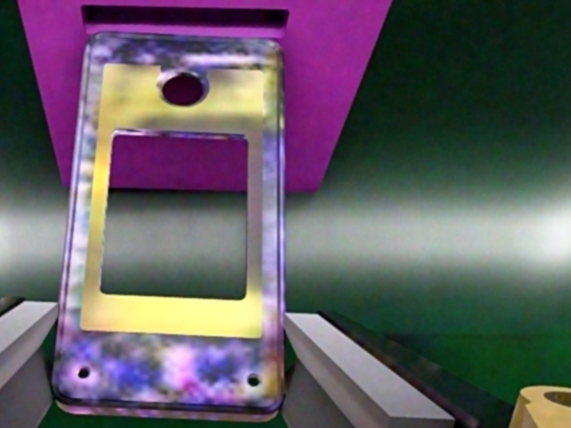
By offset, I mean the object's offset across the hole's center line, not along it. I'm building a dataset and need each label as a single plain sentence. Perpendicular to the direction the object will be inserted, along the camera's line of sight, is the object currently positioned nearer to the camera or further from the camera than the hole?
It is positioned further from the camera.
